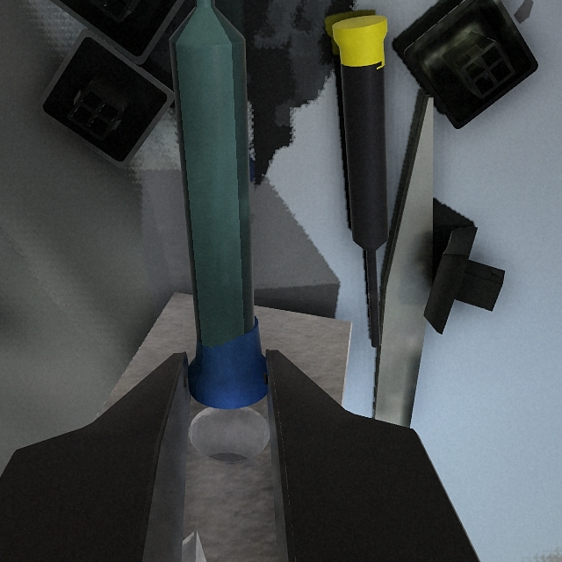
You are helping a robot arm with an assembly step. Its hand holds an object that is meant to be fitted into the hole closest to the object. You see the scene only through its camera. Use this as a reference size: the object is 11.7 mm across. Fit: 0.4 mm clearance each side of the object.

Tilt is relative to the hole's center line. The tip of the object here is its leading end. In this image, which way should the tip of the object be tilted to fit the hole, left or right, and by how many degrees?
Left, 5 degrees
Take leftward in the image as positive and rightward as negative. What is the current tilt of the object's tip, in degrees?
-5°
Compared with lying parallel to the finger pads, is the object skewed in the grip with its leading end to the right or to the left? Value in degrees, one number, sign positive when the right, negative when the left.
0
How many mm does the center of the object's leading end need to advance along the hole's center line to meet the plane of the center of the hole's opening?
10.1 mm
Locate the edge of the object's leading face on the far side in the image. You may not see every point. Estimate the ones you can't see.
(231, 361)
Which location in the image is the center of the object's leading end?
(230, 386)
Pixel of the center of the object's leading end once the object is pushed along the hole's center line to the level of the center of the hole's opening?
(226, 438)
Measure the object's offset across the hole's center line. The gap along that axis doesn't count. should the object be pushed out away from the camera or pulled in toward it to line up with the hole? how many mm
pushed out away from the camera, 1.6 mm
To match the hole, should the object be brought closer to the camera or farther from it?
Farther
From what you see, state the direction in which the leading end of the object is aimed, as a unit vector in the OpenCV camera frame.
[0.00, 0.87, 0.49]
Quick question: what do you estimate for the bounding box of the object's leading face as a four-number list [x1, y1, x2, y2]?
[189, 361, 270, 415]
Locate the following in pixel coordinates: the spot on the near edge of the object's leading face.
(228, 415)
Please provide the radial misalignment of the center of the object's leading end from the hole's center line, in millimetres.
1.7 mm
